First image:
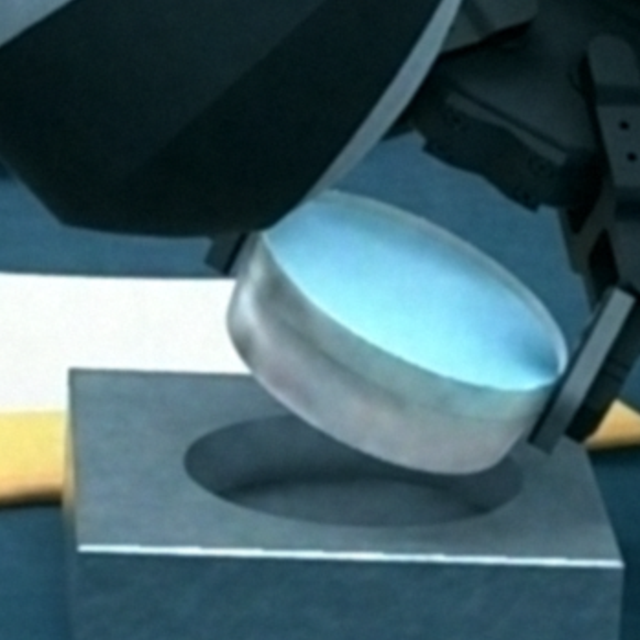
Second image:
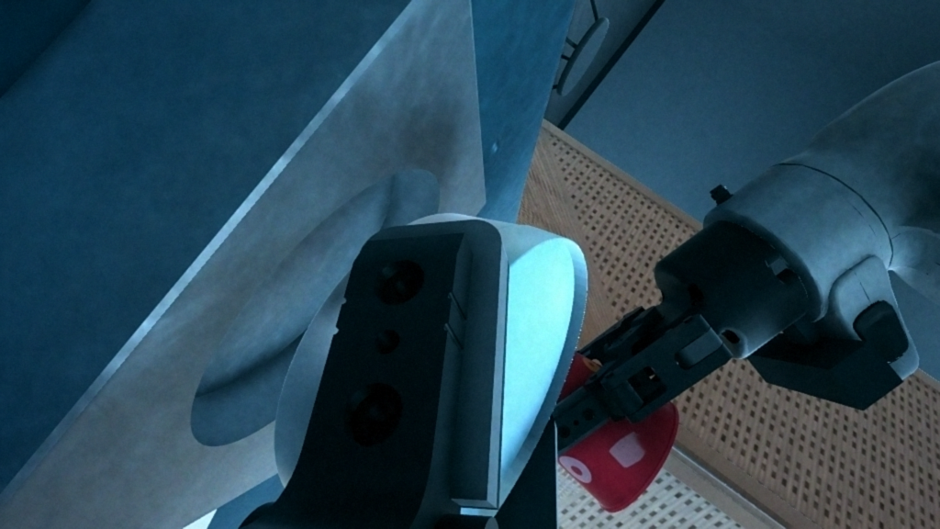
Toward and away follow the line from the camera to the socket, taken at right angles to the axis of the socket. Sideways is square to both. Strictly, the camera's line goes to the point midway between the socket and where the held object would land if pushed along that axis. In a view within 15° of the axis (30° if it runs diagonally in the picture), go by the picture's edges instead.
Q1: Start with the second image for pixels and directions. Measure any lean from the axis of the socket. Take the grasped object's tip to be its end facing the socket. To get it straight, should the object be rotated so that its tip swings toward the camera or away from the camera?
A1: Toward the camera
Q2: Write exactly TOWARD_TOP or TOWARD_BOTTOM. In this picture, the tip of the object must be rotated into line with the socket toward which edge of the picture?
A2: TOWARD_TOP
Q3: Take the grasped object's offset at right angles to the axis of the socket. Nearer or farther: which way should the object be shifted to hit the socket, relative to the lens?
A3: Farther
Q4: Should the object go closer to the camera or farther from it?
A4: Farther
